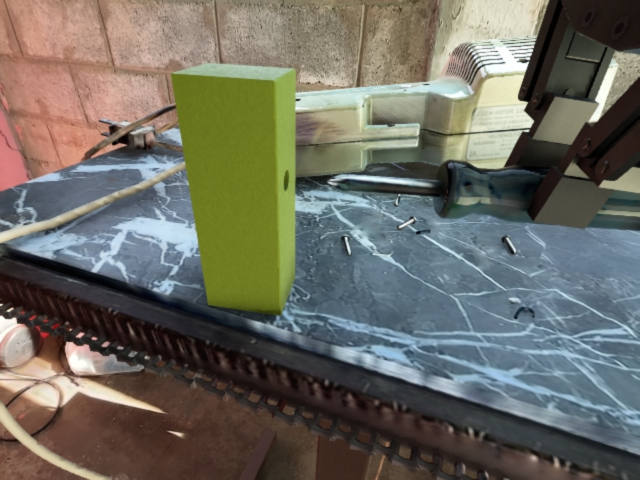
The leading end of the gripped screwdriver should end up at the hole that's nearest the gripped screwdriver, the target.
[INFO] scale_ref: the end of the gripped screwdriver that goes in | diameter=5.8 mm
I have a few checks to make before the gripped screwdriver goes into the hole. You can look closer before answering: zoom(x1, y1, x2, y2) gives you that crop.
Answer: zoom(210, 90, 370, 250)
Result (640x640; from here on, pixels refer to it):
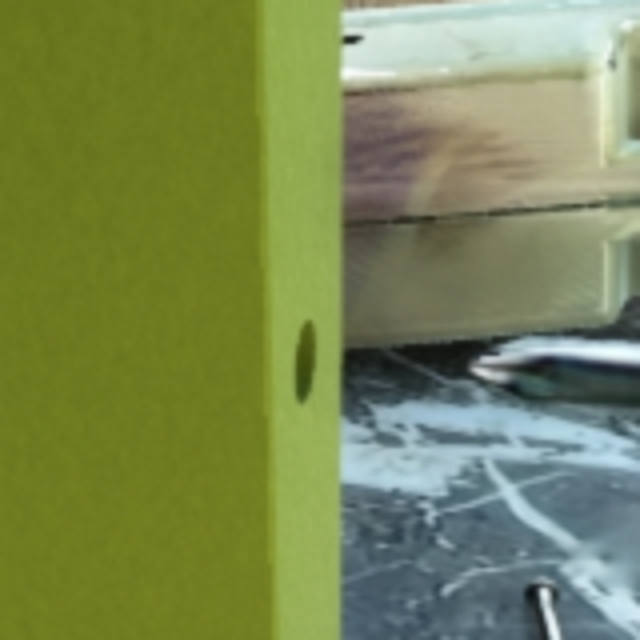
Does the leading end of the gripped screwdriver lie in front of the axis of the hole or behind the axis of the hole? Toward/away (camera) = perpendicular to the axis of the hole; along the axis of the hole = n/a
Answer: In front
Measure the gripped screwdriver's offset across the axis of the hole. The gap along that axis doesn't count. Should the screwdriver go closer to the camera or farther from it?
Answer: Farther
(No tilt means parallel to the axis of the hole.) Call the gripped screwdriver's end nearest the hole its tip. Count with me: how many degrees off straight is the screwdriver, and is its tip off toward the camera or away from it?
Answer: 7 degrees, toward the camera.
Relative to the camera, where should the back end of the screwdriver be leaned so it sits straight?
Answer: Toward the camera
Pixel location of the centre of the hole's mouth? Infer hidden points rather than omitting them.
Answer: (305, 362)
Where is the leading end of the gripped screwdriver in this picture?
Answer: (468, 364)
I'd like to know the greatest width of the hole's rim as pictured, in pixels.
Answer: 86
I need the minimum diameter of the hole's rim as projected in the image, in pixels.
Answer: 20
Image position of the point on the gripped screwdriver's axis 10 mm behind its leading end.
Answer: (580, 372)
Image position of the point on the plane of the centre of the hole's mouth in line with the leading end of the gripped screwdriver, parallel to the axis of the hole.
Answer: (288, 345)
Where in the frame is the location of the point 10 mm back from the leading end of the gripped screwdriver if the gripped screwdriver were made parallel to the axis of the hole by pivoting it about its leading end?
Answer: (580, 375)
